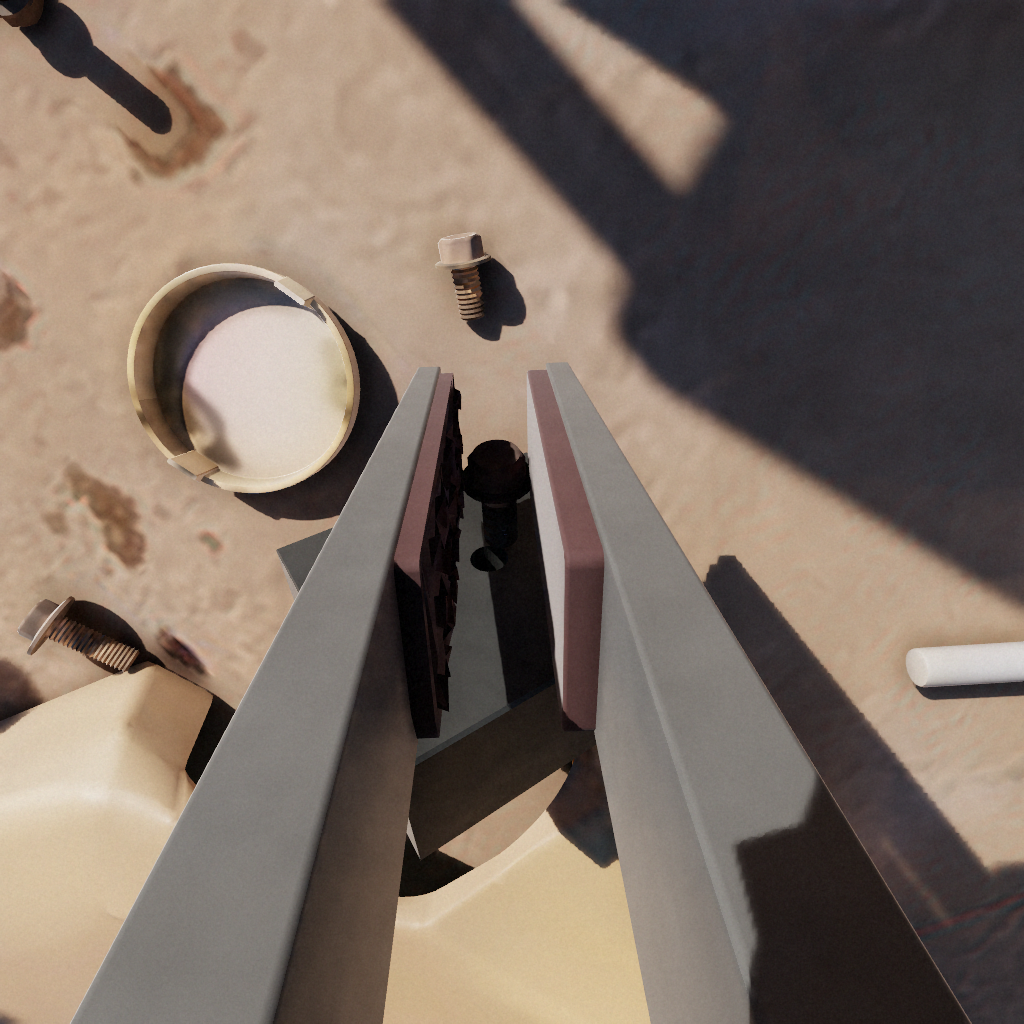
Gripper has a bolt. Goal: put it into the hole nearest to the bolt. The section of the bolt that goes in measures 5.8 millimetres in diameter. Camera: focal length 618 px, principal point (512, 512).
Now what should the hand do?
Swing the bolt's tail end 4 degrees to the far side, pivoting on its leading end. Shift the bolt 2.3 mm left and 2.2 mm to the near side. Then slide it straight in.
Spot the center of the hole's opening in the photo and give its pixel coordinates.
(489, 558)
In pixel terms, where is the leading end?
(501, 538)
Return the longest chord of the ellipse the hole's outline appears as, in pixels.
38 px
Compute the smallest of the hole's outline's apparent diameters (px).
25 px
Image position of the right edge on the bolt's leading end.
(518, 537)
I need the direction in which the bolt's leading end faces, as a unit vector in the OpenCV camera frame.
[0.03, 0.74, 0.68]
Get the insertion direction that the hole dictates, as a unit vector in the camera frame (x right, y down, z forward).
[0.03, 0.78, 0.62]
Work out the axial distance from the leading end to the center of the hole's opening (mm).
2.5 mm
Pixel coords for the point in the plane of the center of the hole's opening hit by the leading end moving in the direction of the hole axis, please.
(501, 549)
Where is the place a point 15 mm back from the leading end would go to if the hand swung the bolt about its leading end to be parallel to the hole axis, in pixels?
(497, 466)
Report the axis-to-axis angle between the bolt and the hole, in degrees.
4 degrees
